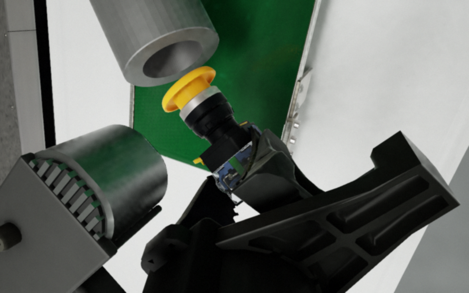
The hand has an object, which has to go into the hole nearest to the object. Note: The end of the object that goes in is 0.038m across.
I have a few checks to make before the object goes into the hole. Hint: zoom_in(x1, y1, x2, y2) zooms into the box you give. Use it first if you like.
zoom_in(70, 30, 270, 230)
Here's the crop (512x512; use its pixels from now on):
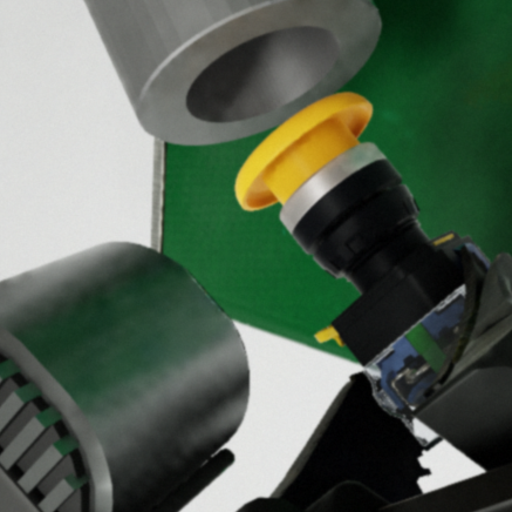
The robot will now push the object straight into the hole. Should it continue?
Not yet. Swing the object's tail end 13° to the left and 3° toward the viewer, pivoting on its leading end. Then guide it straight in.
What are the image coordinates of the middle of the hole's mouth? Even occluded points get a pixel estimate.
x=264, y=77
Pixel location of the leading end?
x=293, y=139
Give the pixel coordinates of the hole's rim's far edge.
x=279, y=107
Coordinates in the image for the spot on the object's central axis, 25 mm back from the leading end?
x=360, y=223
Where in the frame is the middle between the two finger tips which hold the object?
x=455, y=330
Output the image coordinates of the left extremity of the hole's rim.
x=189, y=112
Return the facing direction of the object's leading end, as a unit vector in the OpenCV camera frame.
[-0.62, -0.78, 0.07]
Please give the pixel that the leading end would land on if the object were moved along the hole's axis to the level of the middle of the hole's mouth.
x=264, y=77
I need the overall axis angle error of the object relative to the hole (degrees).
13
